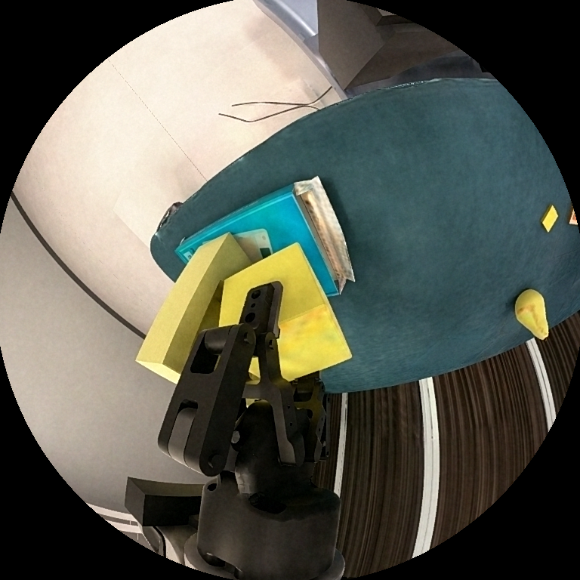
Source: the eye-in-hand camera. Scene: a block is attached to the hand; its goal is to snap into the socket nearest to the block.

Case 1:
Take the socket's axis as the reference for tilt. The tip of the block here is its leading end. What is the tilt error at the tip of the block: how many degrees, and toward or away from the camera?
10° toward the camera
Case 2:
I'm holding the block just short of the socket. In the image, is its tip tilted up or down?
Down
